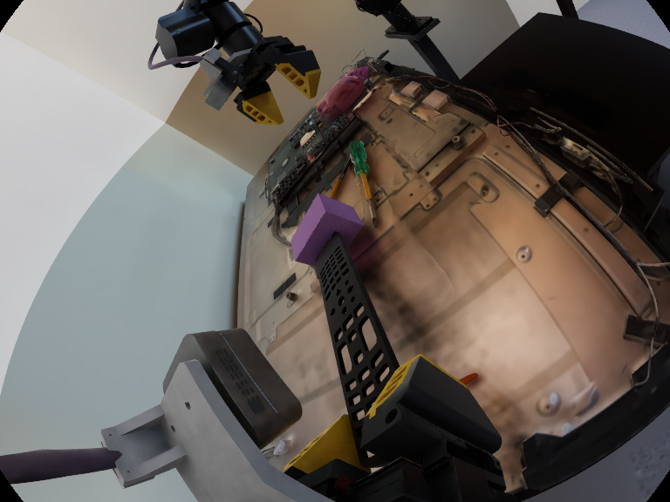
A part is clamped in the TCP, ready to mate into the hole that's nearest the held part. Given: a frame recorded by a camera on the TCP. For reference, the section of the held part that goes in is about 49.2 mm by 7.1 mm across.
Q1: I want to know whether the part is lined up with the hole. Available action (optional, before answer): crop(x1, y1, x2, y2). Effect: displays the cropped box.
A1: crop(250, 220, 420, 390)
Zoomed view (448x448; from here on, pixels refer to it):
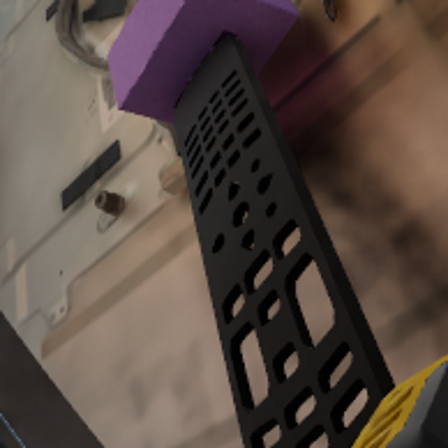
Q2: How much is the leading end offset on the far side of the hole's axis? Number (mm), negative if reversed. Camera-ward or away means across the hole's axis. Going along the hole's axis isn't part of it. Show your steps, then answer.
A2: Leading end at (203, 73), hole at (203, 72)
Gap along the axis ≈ 2.3 mm
Pushed straight in, it lands at (202, 70)
Its miss has a component of 2.4 px towards the camera
Scale that way ≈ 1.58 px/mm
Offset = 2.4 / 1.58 = 1.5 mm
Answer: -1.5
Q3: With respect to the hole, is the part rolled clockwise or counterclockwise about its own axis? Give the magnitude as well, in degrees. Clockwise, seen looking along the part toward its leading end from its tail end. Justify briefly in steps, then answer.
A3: Across its leading end, its midline runs from (188, 95) to (218, 50)
Matched to the hole, that would run from (190, 96) to (216, 49)
So it's rolled about 5° clockwise
Answer: clockwise, 5 deg
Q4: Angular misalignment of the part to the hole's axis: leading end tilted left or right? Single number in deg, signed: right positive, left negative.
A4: 1
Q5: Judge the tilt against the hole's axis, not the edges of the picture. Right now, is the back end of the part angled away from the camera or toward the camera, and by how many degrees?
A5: Toward the camera, 14 degrees
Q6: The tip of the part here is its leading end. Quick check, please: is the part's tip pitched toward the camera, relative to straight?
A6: No
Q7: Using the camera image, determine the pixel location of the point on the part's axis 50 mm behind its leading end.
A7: (219, 125)
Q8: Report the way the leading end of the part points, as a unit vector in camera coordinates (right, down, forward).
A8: [-0.16, -0.44, 0.88]
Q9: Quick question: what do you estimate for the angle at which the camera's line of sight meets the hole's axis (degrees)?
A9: 41 deg
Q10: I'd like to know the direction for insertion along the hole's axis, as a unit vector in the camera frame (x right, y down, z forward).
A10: [-0.24, -0.63, 0.74]
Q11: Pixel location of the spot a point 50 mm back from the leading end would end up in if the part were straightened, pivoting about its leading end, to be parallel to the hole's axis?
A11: (229, 146)
